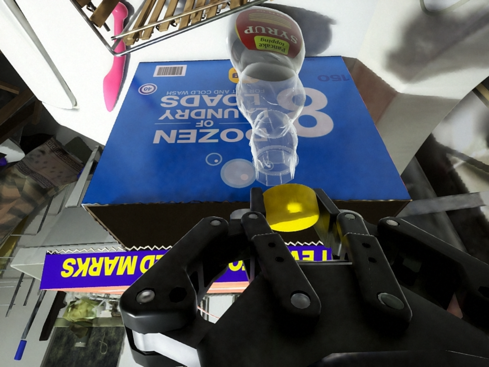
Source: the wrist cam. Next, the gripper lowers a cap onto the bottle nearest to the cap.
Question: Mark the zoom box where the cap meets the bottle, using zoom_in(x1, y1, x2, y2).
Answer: zoom_in(200, 120, 340, 260)
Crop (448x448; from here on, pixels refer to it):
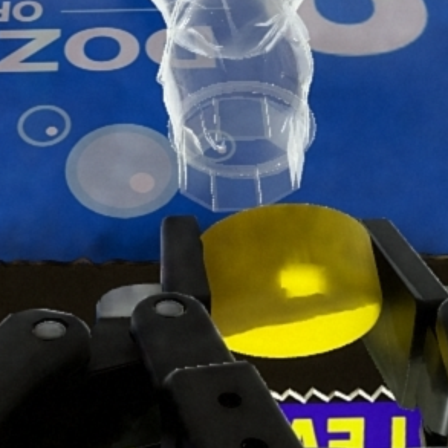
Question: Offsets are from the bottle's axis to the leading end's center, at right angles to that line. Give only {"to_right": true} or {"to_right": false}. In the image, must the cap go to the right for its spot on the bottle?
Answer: {"to_right": false}
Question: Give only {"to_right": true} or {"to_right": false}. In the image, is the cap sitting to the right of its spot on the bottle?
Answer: {"to_right": true}
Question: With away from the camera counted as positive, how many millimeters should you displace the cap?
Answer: 12 mm
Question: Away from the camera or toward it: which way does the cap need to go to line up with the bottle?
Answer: away
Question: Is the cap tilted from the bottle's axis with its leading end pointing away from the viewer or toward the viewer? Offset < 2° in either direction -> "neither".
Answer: neither
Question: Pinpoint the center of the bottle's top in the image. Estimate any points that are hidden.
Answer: [240, 176]
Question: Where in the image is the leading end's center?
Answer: [280, 252]
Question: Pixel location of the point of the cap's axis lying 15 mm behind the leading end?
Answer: [289, 319]
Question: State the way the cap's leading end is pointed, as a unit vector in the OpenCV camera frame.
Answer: [-0.02, -0.81, 0.58]
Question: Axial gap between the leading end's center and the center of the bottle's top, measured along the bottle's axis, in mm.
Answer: 30 mm
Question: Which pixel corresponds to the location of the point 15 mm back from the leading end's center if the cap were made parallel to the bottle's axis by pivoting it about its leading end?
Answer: [288, 319]
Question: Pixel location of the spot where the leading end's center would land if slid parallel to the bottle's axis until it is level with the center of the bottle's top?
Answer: [266, 139]
